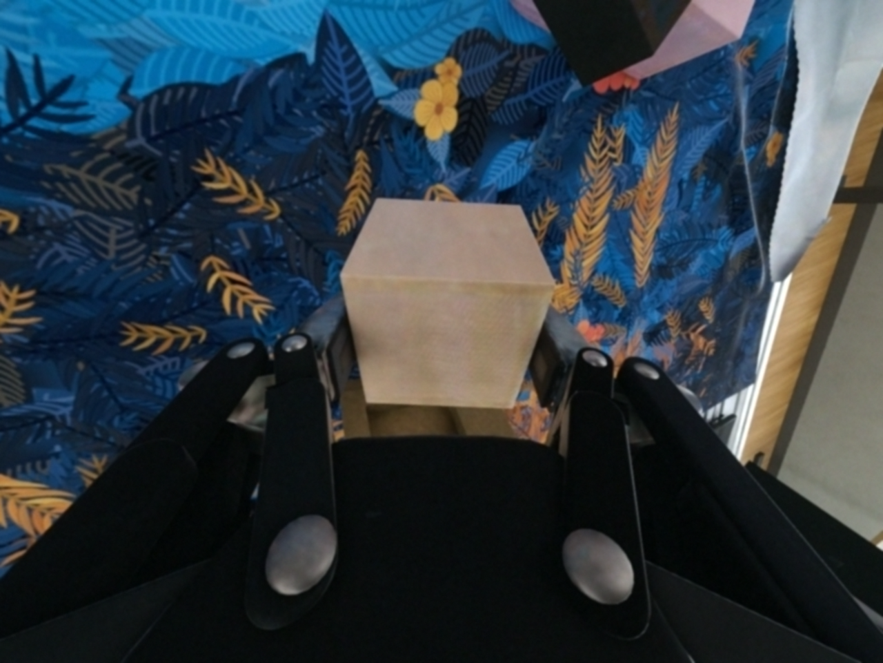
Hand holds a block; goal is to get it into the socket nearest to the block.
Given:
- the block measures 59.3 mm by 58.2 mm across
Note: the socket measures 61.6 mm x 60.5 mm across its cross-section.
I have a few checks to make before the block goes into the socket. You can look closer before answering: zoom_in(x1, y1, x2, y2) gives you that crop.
zoom_in(330, 190, 720, 580)
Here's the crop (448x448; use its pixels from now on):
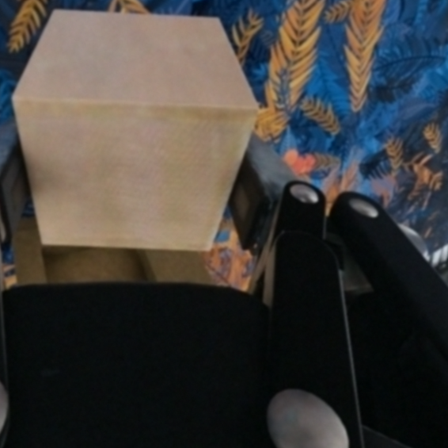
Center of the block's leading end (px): (127, 188)
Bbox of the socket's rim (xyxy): [40, 229, 173, 354]
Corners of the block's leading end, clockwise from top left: (66, 140), (191, 145), (210, 251), (41, 245)
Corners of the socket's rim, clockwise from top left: (40, 248), (136, 229), (173, 321), (60, 354)
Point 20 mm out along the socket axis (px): (108, 265)
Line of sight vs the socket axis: 27 degrees
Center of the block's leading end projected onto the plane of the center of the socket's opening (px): (104, 281)
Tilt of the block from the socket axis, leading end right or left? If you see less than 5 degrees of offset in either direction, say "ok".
Right
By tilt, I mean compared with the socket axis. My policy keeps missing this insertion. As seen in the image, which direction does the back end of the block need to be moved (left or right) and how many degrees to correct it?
Right, 7 degrees
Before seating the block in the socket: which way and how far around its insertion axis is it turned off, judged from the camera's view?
clockwise 20°
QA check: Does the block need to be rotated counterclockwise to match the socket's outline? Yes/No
Yes
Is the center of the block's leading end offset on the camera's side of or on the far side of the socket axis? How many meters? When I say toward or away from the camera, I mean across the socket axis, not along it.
0.0007 m to the far side
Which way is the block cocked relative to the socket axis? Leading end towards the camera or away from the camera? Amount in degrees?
1 degree towards
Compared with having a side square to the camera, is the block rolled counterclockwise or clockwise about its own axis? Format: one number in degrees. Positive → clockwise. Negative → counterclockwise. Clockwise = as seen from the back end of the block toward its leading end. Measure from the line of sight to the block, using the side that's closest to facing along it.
-1
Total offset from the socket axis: 0.0008 m
